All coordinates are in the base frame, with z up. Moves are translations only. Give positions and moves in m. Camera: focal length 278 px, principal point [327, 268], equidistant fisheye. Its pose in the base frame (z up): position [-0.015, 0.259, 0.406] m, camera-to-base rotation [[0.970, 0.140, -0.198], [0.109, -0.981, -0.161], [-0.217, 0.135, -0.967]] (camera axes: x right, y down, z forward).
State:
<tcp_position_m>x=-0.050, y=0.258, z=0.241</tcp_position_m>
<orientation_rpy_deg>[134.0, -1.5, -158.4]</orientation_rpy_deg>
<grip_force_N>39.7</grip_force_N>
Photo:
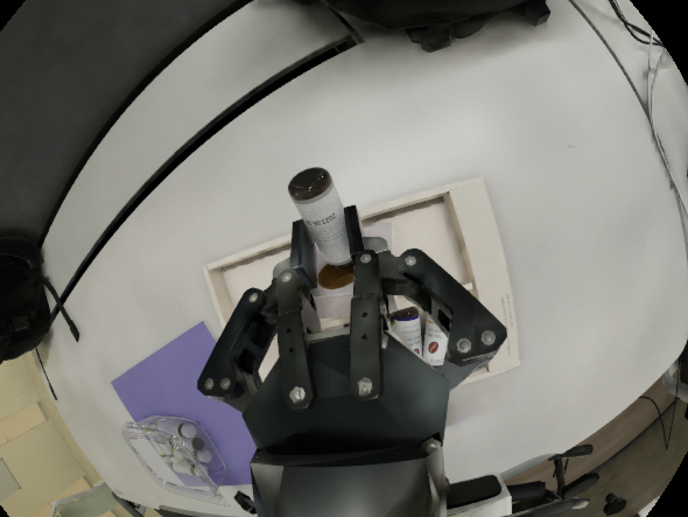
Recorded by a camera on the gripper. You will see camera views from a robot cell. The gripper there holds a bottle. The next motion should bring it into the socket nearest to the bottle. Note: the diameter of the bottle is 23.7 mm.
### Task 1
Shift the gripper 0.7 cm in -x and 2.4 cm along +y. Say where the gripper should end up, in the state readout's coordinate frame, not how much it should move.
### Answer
x=-0.057, y=0.282, z=0.241

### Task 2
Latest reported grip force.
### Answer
39.7 N
